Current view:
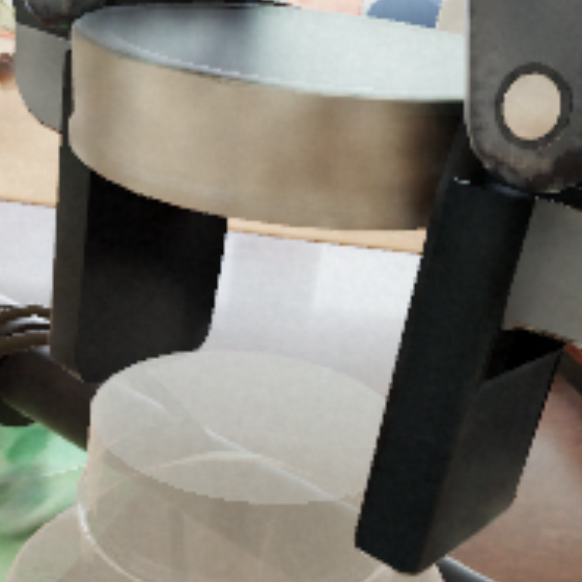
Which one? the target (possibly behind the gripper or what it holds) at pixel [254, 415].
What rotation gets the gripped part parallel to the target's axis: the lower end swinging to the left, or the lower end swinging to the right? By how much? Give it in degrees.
3° left
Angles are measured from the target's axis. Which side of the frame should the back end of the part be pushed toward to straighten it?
Right
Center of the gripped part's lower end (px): (306, 152)
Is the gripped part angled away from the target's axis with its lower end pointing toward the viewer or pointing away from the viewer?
Away
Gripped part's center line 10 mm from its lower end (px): (316, 48)
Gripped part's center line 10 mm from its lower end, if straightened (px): (321, 47)
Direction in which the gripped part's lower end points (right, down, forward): [-0.11, 0.87, 0.48]
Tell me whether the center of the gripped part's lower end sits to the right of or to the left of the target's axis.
Right
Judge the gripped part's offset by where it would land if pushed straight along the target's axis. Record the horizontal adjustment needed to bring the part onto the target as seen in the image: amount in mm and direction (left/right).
1.7 mm left
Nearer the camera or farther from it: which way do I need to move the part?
Farther from it.
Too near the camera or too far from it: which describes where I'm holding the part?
Too near the camera.
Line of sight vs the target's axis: 62°
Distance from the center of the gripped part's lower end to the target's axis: 2.1 mm
